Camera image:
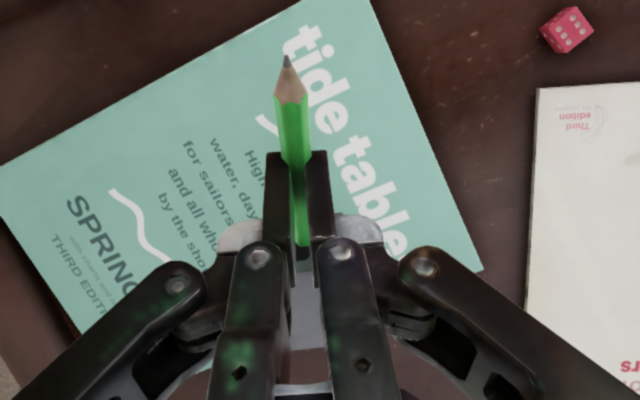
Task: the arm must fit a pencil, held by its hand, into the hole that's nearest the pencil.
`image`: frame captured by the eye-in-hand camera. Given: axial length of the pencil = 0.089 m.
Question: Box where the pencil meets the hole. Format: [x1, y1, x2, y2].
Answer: [250, 150, 400, 300]
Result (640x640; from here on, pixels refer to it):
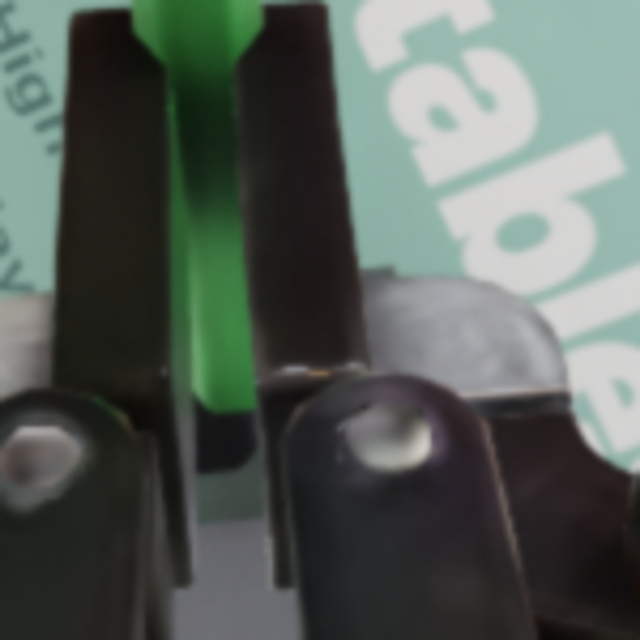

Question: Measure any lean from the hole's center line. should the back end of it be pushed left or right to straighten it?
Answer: left

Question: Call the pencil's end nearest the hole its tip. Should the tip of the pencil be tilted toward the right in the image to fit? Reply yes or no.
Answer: yes
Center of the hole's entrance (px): (206, 429)
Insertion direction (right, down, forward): [0.12, 0.78, 0.61]
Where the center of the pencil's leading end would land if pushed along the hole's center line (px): (240, 408)
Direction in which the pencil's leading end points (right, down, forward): [0.02, 0.54, 0.84]

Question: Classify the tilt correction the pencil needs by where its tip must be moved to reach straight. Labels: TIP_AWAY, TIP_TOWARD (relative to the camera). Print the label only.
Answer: TIP_TOWARD

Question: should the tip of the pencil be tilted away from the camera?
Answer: no
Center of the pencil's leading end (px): (233, 373)
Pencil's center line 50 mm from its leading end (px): (199, 36)
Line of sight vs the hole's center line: 47°

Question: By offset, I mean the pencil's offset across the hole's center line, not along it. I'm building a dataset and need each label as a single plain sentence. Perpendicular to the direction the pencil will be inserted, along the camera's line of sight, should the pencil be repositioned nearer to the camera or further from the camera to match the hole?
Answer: It should be repositioned nearer to the camera.

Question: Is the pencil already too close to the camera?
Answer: No
